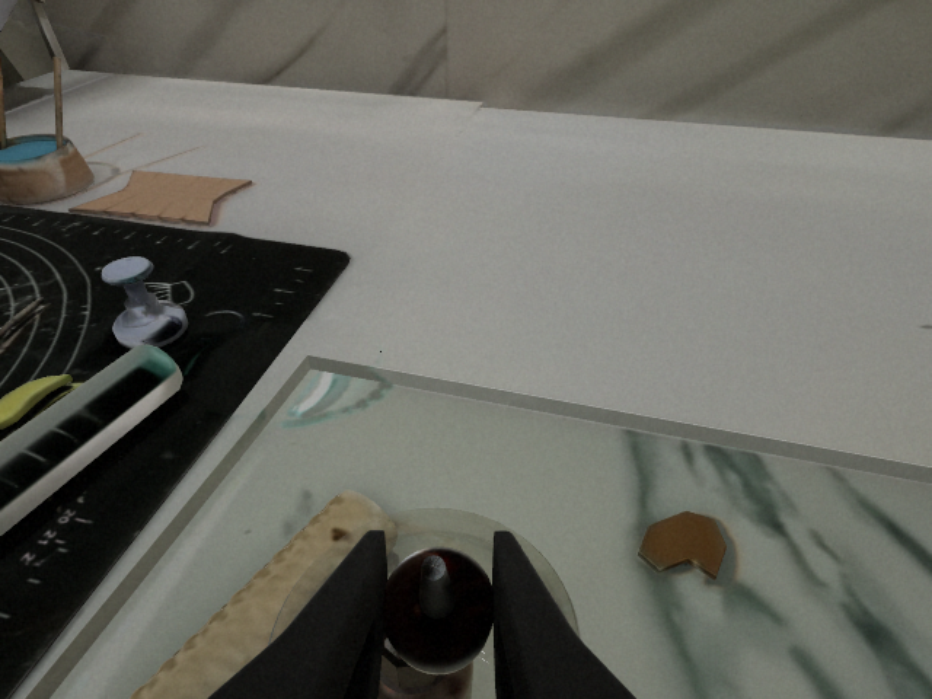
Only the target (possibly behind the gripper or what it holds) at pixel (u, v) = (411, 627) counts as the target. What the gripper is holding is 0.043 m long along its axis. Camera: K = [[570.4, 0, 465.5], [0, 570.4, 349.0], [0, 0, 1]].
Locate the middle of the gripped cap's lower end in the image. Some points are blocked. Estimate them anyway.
[439, 616]

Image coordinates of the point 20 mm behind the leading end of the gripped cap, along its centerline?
[437, 598]

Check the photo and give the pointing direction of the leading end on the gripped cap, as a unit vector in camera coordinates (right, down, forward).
[-0.02, 0.55, 0.83]

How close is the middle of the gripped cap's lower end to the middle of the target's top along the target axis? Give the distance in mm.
2.6 mm

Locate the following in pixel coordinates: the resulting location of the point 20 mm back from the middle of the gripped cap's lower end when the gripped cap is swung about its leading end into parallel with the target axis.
[437, 563]

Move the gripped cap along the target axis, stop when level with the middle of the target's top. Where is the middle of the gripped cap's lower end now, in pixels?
[440, 623]

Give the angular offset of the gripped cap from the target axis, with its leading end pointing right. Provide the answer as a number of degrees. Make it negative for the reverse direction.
2

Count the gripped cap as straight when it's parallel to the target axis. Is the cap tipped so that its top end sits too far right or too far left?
left

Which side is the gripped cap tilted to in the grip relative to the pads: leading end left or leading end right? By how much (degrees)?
0°

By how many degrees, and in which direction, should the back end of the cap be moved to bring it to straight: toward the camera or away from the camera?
17°, away from the camera

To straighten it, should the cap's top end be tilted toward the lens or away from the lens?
Away from the lens, 17 degrees.
